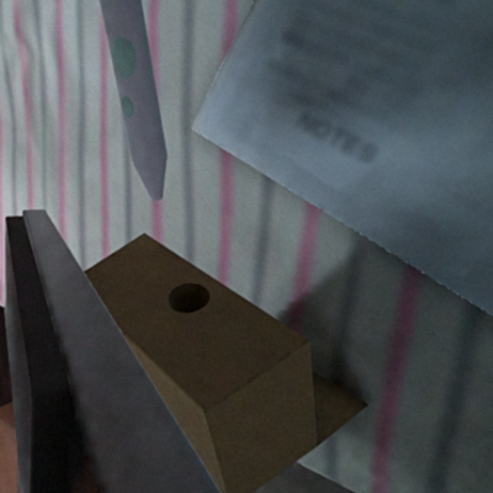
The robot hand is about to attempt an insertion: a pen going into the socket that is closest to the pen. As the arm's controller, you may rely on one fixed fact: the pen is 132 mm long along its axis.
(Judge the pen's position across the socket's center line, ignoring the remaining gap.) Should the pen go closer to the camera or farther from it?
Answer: Closer

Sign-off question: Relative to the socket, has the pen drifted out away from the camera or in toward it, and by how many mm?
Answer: Out away from the camera, 13 mm

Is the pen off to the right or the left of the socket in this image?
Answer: The left

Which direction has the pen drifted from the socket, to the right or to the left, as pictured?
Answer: It has drifted to the left.

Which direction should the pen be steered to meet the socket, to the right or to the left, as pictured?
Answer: It should be steered to the right.

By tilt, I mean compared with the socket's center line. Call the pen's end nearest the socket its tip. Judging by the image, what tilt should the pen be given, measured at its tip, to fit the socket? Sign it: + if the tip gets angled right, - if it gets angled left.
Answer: 4°

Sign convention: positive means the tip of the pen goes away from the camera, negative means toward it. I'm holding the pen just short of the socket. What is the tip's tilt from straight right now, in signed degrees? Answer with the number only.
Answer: -9

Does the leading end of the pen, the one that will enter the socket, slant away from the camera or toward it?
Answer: toward
